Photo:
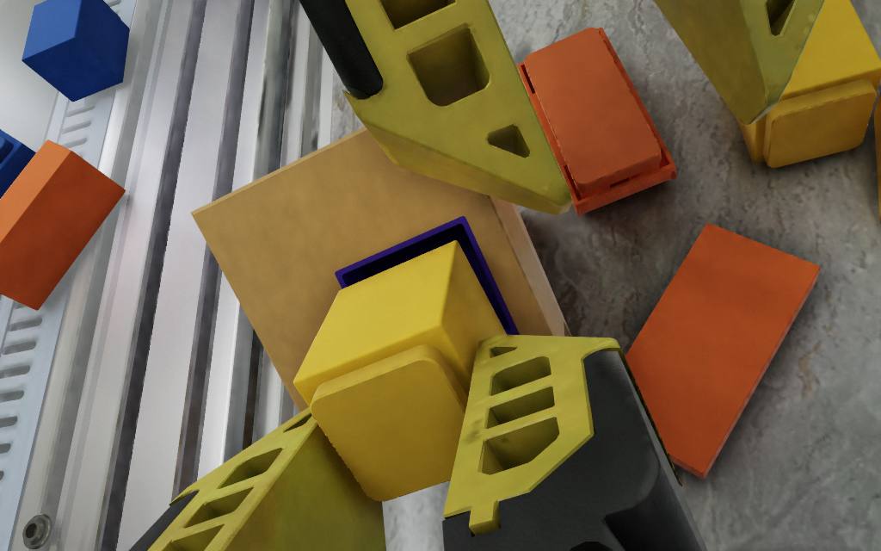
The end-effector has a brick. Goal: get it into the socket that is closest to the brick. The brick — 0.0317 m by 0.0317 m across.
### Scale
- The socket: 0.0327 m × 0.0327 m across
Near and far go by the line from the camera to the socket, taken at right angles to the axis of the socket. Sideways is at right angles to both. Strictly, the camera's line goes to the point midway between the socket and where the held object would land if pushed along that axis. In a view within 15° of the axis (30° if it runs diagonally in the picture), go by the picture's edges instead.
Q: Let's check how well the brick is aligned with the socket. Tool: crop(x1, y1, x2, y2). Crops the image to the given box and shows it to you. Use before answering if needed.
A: crop(250, 130, 620, 500)
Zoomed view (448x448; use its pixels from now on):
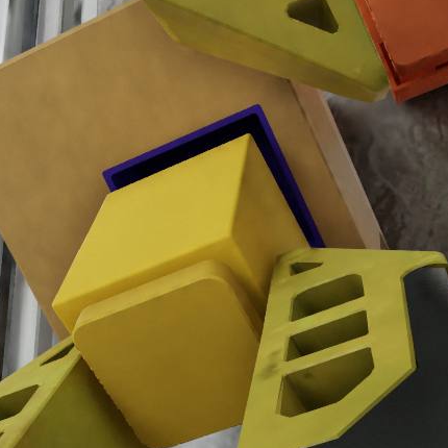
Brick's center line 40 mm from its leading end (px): (184, 355)
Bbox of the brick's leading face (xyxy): [106, 132, 320, 318]
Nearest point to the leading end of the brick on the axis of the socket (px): (214, 222)

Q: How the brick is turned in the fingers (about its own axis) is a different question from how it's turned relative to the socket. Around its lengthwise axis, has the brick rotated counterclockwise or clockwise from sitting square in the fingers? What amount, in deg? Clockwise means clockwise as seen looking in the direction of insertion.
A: Counterclockwise, 1 degree

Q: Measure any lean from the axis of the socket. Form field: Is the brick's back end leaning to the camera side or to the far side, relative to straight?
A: The back end leans 7° to the far side.
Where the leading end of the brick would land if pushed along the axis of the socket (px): (216, 225)

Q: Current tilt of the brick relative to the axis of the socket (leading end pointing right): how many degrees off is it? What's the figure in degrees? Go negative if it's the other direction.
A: -6

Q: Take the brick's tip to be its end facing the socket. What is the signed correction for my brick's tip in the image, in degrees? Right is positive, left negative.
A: 6°

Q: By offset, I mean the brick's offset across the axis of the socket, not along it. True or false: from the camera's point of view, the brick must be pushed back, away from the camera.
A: False

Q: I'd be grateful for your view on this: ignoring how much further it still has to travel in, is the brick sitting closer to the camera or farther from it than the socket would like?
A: farther
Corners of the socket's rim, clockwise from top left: (109, 175), (255, 112), (324, 259), (180, 314)
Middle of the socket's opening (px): (216, 217)
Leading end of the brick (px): (214, 230)
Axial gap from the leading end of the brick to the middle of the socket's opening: 0.30 cm

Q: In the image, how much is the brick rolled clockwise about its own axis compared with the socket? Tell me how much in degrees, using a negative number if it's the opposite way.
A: 0

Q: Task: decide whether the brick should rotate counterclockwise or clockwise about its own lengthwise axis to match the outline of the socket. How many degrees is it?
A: 0 degrees

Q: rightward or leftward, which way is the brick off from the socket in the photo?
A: rightward

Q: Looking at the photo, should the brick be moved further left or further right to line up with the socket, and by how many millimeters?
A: Further left, 0.7 mm
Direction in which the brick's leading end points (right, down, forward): [0.10, -0.43, 0.90]
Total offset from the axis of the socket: 0.17 cm
